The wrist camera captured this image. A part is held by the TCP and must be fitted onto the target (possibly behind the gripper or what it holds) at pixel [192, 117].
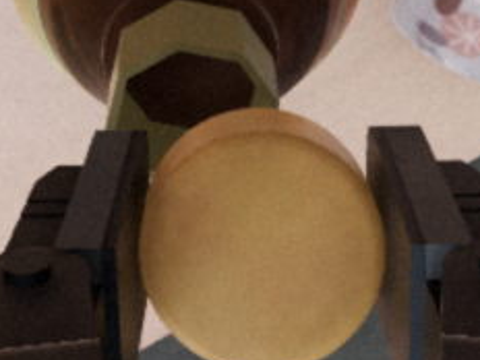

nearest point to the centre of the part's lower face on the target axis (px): (194, 184)
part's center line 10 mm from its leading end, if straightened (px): (263, 268)
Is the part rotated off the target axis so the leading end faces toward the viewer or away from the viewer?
away
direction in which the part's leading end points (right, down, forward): [0.02, -0.06, 1.00]
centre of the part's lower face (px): (258, 218)
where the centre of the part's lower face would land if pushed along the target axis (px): (251, 150)
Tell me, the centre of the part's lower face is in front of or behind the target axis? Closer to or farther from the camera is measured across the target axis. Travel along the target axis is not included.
behind
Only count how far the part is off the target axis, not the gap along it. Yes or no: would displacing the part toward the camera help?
Yes
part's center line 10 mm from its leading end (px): (260, 241)
